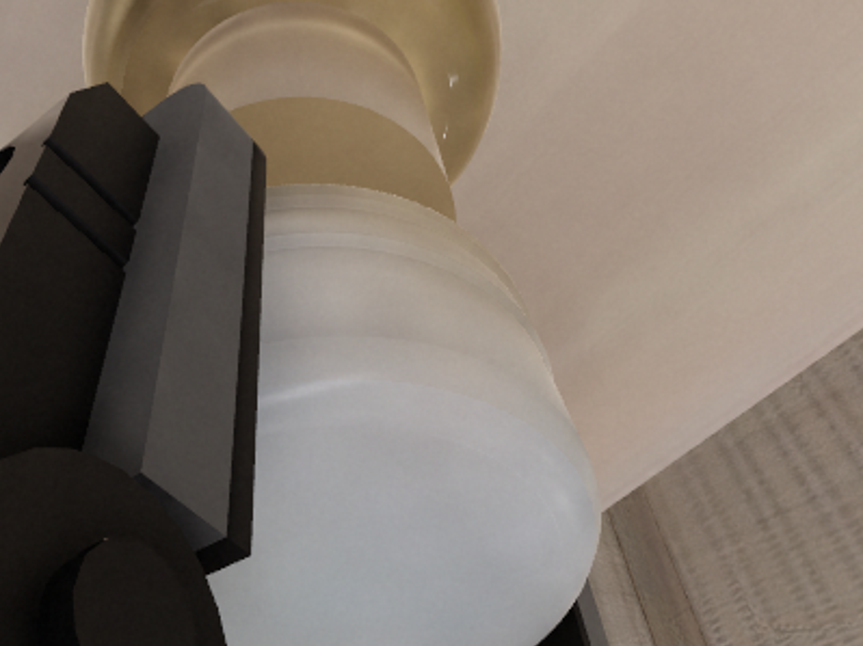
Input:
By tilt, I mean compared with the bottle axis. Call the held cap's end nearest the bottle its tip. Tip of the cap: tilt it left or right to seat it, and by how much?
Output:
Right by 3.6°

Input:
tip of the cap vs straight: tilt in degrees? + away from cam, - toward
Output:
+3.7°

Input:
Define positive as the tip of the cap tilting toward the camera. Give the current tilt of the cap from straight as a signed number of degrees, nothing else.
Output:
-3.7

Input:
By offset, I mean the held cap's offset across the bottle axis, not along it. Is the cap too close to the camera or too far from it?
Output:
Too close

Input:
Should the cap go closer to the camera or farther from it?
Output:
Farther

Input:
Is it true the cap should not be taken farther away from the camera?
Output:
No
